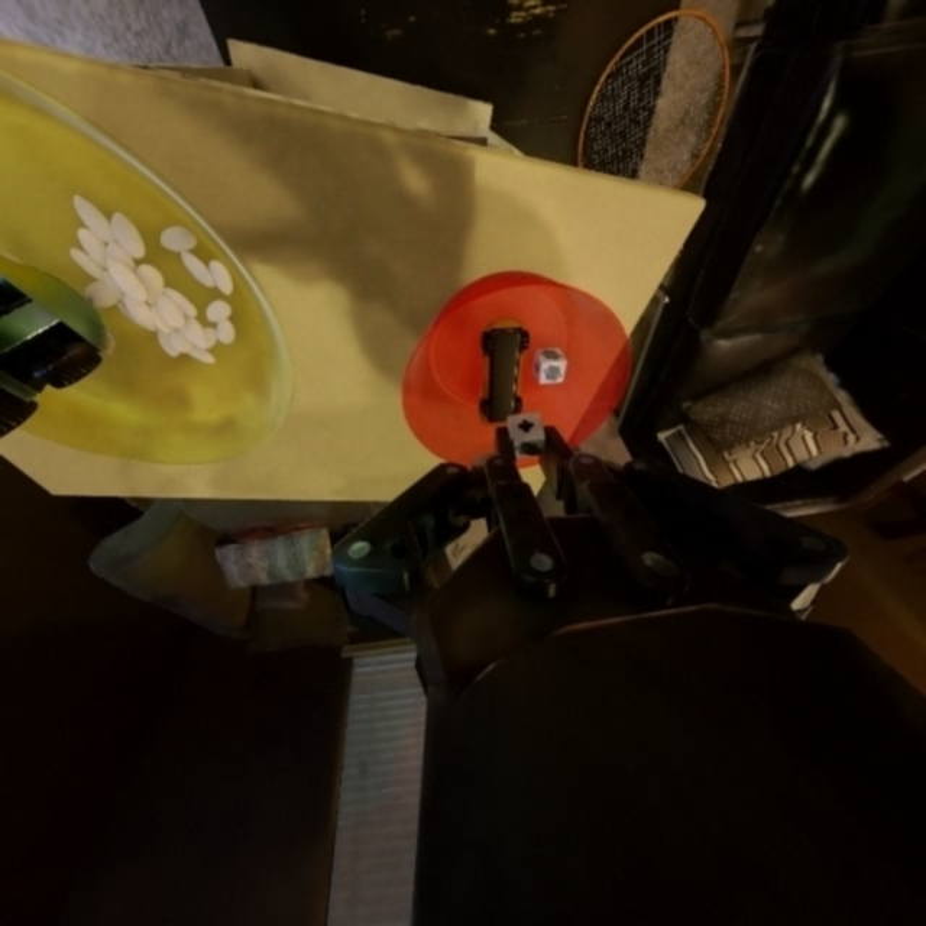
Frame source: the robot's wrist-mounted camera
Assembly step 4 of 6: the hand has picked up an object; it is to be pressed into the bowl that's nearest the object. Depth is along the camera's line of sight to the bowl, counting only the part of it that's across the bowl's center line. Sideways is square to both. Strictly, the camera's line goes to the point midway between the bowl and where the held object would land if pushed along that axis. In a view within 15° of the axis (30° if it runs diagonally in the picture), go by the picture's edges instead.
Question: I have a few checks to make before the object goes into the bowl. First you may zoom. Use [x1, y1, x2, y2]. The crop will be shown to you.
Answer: [250, 180, 730, 660]
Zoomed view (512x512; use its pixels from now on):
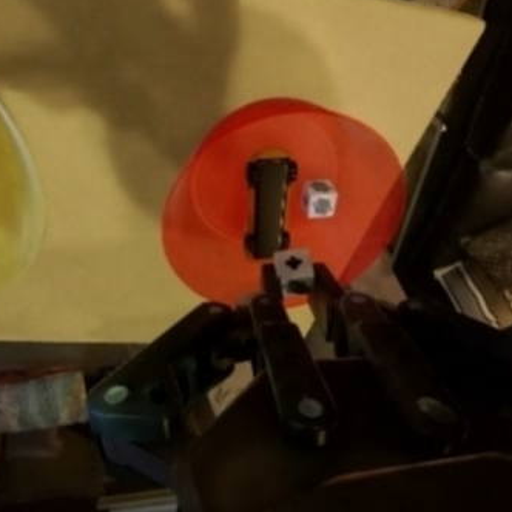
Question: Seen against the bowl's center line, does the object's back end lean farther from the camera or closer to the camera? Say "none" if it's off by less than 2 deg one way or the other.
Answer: Farther
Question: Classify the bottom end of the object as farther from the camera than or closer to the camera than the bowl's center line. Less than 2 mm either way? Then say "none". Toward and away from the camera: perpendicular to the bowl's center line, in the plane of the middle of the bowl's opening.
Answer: none
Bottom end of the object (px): [291, 259]
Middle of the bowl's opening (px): [282, 235]
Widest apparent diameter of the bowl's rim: 245 px
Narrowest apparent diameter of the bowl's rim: 186 px
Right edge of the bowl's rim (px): [402, 193]
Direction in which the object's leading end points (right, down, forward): [-0.03, -0.87, 0.50]
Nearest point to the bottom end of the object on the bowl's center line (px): [289, 259]
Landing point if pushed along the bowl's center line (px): [283, 235]
